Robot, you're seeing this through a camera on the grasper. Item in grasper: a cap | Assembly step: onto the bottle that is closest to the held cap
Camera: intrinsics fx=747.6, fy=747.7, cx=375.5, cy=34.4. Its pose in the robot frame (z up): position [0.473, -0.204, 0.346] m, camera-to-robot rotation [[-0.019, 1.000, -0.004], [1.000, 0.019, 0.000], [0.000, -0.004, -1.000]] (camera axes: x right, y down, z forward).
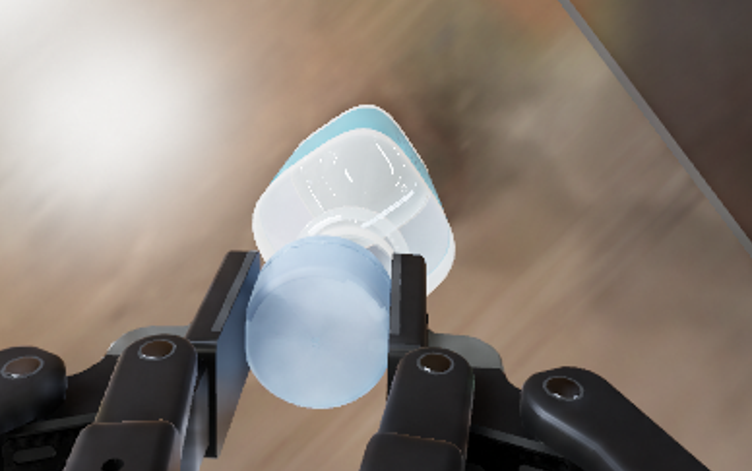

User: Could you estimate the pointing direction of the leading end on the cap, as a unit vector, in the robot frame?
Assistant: [-0.15, 0.02, -0.99]
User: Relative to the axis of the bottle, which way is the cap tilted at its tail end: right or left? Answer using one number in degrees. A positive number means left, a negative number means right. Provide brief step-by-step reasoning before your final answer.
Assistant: Leading end at [324, 301]
10 mm back along its center line: [319, 325]
If it were straight, that would be at [321, 318]
The difference has a component of 0.2 px left
At about 4.91 px/mm, that's 0.2 / 4.91 = 0.0 mm
Its tail end leans asin(0.0 / 10) = 0° that way
=> 0
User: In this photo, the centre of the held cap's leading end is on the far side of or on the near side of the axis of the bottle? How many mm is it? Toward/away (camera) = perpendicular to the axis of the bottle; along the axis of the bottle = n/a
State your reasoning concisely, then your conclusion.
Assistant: Leading end at [324, 301], bottle at [347, 289]
Gap along the axis ≈ 16.9 mm
Pushed straight on, it lands at [329, 276]
Its miss has a component of 10.2 px to the near side
Scale that way ≈ 4.18 px/mm
Offset = 10.2 / 4.18 = 2.4 mm
=> near side, 2.4 mm
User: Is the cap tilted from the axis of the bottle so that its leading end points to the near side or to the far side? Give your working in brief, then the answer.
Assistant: Leading end at [324, 301]
10 mm back along its center line: [319, 325]
If it were straight, that would be at [321, 318]
The difference has a component of 7.6 px to the far side
At about 4.92 px/mm, that's 7.6 / 4.92 = 1.5 mm
Its tail end leans asin(1.5 / 10) = 9° that way, so its leading end points to the near side
=> near side
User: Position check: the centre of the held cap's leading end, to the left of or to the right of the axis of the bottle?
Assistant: left
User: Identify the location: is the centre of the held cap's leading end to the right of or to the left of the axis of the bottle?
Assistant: left
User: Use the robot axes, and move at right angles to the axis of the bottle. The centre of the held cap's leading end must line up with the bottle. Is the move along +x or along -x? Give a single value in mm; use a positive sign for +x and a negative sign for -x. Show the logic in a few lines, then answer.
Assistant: Move right ≈ 4.8 mm, along [0.13, 0.99, 0.00]
Move to the far side ≈ 2.5 mm, along [0.99, -0.13, 0.00]
x: 4.8 × 0.13 + 2.5 × 0.99 = 3.1 mm
=> 3.1
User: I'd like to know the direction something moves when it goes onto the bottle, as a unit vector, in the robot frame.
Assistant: [0.00, 0.00, -1.00]
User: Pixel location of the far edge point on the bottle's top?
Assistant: [339, 345]
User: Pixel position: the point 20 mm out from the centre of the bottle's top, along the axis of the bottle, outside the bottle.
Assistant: [344, 321]
